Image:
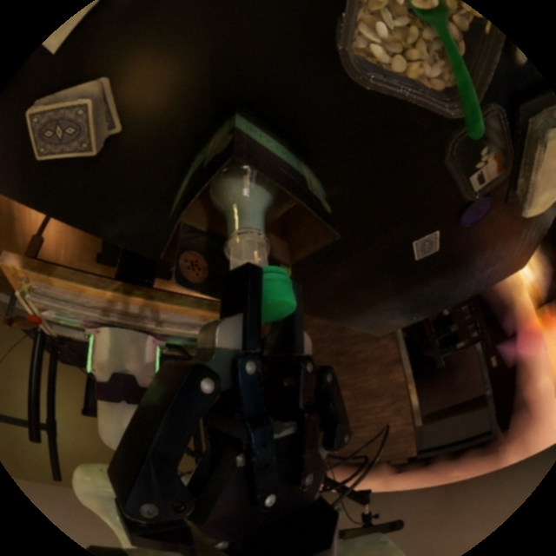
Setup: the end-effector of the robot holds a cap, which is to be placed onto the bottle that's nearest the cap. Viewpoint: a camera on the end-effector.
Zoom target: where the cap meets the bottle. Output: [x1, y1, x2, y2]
[190, 220, 310, 340]
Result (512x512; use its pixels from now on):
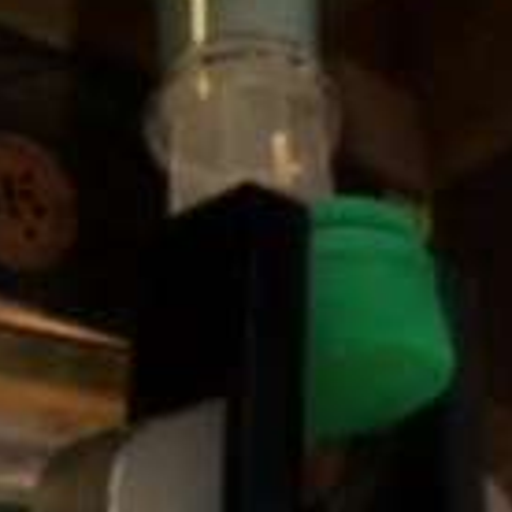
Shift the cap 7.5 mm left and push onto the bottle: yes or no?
No. Tilt the cap's back end 4° left and 3° away from the camera, pivoting on its leading end. Then make that move, and push it straight on.
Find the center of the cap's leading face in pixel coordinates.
(317, 259)
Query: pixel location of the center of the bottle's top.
(251, 229)
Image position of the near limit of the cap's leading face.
(314, 196)
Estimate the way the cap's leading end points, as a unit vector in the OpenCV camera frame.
[-0.19, -0.82, 0.53]
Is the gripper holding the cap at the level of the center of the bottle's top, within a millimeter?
No
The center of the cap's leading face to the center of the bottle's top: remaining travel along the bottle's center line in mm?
5.3 mm
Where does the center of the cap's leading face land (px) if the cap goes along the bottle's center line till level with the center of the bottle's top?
(312, 221)
